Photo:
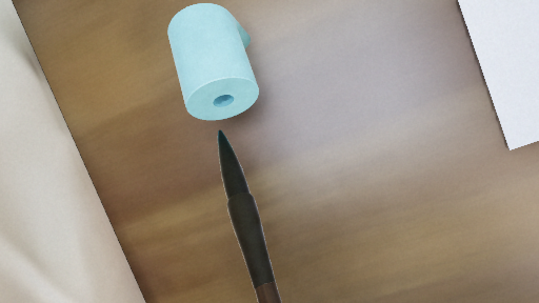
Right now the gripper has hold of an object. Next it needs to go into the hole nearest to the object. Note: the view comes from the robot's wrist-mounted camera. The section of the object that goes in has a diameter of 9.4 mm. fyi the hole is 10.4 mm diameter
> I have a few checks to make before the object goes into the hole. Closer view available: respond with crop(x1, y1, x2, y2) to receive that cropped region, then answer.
crop(170, 70, 290, 190)
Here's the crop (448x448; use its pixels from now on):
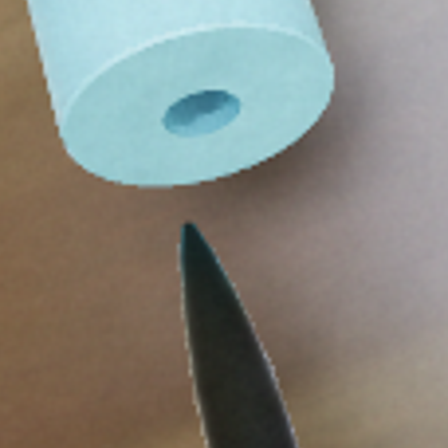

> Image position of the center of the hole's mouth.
(202, 114)

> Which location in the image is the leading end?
(187, 223)

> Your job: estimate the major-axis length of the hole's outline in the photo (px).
81 px

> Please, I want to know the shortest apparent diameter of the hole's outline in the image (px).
43 px

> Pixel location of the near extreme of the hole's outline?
(196, 92)

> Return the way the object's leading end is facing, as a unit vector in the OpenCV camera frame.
[-0.31, -0.78, 0.54]

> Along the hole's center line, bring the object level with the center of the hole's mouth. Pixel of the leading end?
(163, 140)

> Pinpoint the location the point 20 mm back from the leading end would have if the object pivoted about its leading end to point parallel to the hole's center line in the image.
(227, 365)

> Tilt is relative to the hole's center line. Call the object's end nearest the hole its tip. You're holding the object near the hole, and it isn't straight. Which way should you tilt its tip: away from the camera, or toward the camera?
toward

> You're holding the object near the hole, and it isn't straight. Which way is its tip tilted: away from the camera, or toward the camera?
away

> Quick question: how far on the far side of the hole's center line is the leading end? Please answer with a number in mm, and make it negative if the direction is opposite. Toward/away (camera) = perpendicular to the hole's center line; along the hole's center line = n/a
+4

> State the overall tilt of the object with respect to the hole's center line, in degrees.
13°
